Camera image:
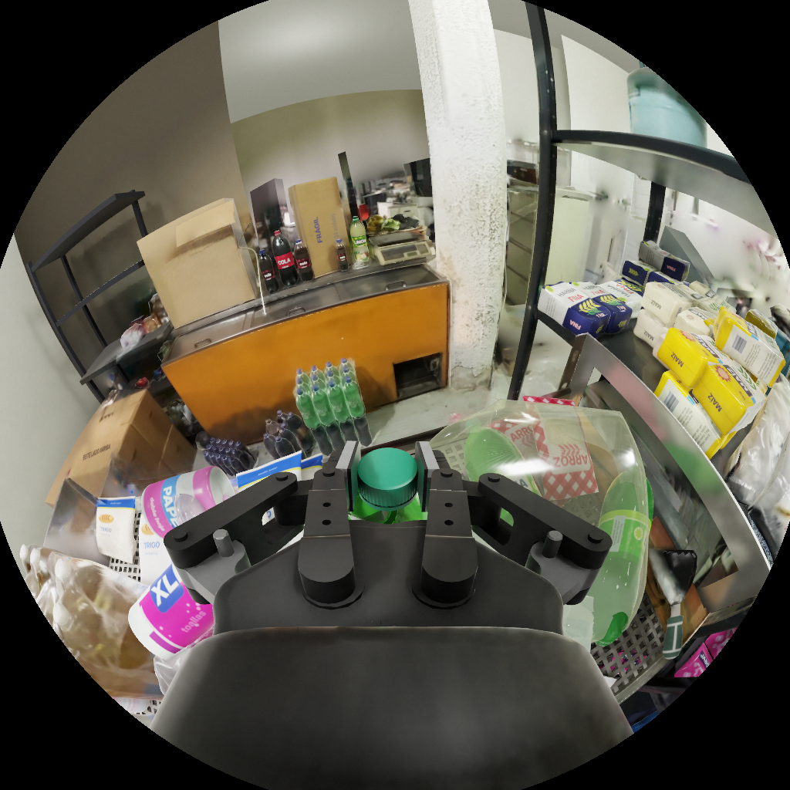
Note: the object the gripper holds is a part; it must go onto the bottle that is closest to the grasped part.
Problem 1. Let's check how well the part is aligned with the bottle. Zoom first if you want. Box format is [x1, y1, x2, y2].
[320, 420, 460, 560]
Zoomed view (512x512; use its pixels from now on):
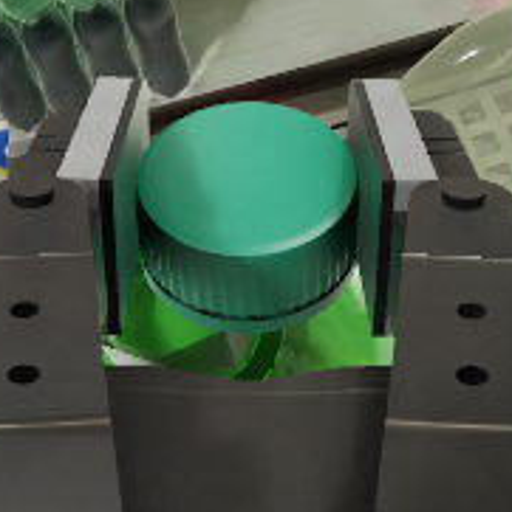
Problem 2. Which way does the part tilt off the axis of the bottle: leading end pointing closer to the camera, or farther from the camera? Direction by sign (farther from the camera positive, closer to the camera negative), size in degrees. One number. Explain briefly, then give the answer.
Leading end at [249, 248]
10 mm back along its center line: [247, 201]
If it were straight, that would be at [240, 214]
The difference has a component of 10.8 px farther from the camera
At about 6.13 px/mm, that's 10.8 / 6.13 = 1.8 mm
Its top leans asin(1.8 / 10) = 10° that way, so its leading end points closer to the camera
Answer: -10
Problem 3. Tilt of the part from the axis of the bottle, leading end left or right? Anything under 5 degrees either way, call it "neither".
Left
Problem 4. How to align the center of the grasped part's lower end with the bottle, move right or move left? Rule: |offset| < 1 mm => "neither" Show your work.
Leading end at [249, 248], bottle at [164, 285]
Gap along the axis ≈ 5.8 mm
Pushed straight on, it lands at [254, 266]
Its miss has a component of 91.2 px right
Scale that way ≈ 6.66 px/mm
Offset = 91.2 / 6.66 = 13.7 mm
Answer: Left
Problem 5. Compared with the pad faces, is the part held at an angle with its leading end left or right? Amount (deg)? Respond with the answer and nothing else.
Right, 2 degrees
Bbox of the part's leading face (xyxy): [141, 173, 357, 333]
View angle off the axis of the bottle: 28 degrees
